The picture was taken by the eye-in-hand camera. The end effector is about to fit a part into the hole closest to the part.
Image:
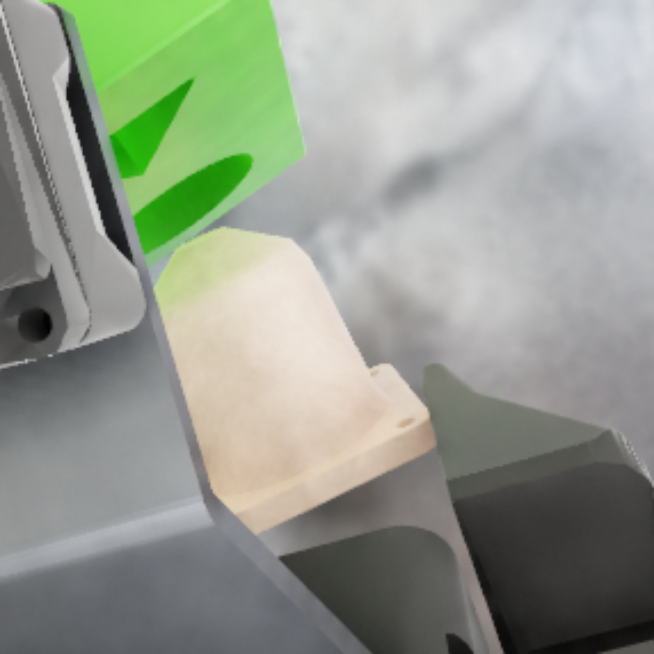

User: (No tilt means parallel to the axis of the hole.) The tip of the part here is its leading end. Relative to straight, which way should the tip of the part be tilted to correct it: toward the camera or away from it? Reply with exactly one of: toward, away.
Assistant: away
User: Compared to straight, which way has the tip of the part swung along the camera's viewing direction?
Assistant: Toward the camera
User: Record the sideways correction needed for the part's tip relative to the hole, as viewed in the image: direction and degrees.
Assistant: Left, 9.9°
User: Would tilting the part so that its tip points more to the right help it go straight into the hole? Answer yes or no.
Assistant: no
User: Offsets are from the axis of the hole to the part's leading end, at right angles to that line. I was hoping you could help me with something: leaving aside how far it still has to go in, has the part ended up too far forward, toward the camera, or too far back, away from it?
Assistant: forward
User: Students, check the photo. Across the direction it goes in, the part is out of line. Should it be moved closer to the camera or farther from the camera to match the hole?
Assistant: Farther
